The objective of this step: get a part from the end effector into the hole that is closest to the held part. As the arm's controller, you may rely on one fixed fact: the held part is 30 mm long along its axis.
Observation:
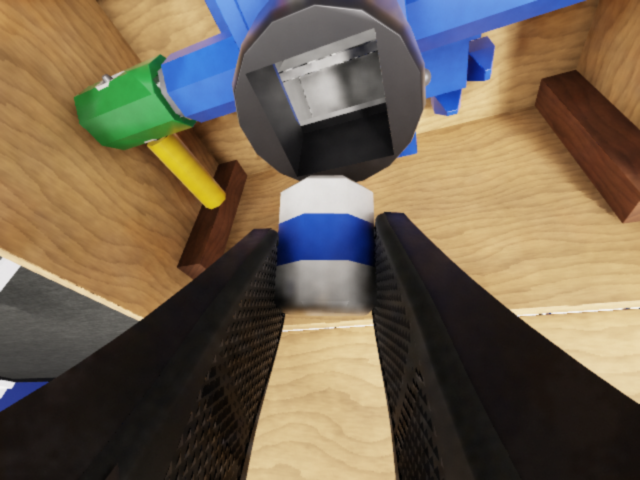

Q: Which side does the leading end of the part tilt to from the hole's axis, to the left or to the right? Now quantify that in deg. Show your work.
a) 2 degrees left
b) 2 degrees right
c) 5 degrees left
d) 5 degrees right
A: Leading end at (327, 193)
30 mm back along its center line: (325, 314)
If it were straight, that would be at (320, 302)
The difference has a component of 6.4 px to the right
At about 4.78 px/mm, that's 6.4 / 4.78 = 1.3 mm
Its back end leans asin(1.3 / 30) = 2° that way, so its leading end points to the left
Final answer: a
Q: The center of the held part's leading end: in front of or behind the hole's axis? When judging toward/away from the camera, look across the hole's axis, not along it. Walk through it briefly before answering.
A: Leading end at (327, 193), hole at (327, 118)
Gap along the axis ≈ 11.6 mm
Pushed straight in, it lands at (328, 164)
Its miss has a component of 44.9 px away from the viewer
Scale that way ≈ 3.33 px/mm
Offset = 44.9 / 3.33 = 13.5 mm
Final answer: behind
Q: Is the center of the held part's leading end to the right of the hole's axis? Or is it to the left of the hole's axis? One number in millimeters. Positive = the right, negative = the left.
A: 1.0
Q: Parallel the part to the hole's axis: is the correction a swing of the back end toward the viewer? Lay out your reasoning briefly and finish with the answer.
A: If it were straight, the part would be seen about 44° from end-on
It's seen about 64° from end-on
Its back end leans 64 - 44 = 20° away from the viewer, so its leading end points toward the viewer
Final answer: yes
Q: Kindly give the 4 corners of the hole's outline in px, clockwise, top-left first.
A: (244, 73), (375, 27), (394, 155), (296, 177)
